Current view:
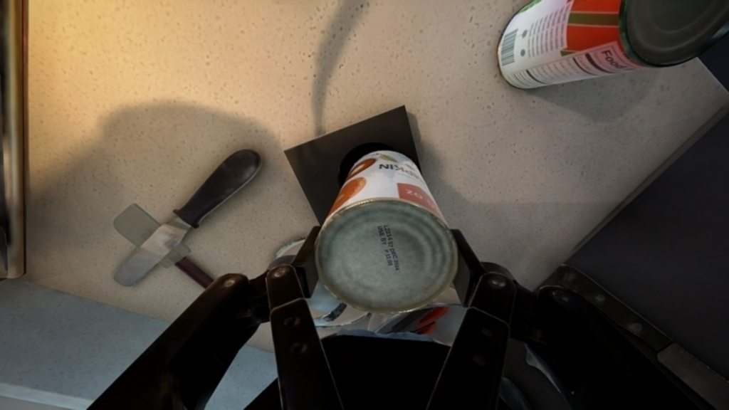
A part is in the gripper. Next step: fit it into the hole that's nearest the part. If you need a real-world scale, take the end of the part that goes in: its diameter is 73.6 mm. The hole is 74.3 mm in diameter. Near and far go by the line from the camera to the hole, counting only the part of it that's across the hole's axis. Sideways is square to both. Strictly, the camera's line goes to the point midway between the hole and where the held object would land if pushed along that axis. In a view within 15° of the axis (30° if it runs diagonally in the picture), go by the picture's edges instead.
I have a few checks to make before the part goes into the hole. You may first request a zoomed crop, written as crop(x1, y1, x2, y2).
crop(270, 100, 500, 330)
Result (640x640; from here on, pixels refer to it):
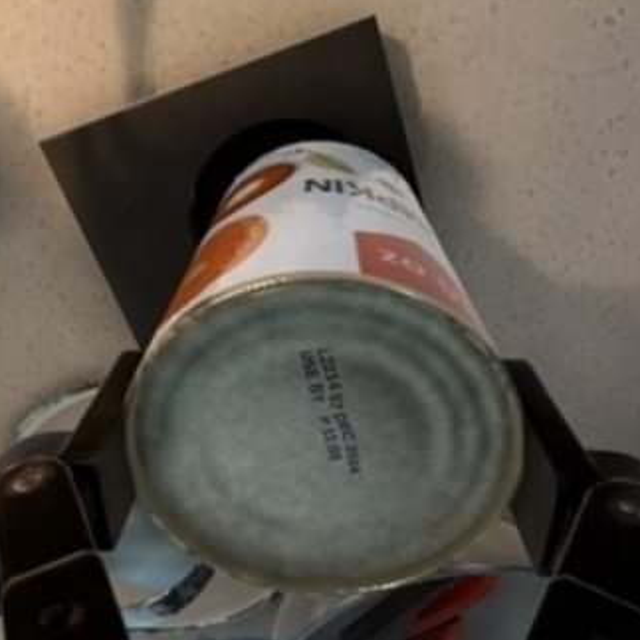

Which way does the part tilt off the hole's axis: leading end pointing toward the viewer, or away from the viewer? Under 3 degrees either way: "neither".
neither

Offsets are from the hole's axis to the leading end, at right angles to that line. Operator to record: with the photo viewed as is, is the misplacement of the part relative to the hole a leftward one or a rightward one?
Rightward

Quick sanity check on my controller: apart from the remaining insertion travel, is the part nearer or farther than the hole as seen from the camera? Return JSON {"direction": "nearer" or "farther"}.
{"direction": "farther"}

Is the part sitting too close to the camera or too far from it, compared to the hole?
Too far

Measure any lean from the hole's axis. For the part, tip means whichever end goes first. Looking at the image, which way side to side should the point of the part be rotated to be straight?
Left

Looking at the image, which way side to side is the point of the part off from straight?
Right
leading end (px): (317, 244)
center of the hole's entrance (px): (287, 218)
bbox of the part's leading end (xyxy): [214, 139, 423, 334]
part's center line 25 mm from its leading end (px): (317, 272)
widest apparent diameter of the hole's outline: 195 px
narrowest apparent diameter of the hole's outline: 187 px
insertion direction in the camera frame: [-0.05, -0.38, 0.92]
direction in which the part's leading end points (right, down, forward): [0.08, -0.43, 0.90]
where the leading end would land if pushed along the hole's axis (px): (310, 228)
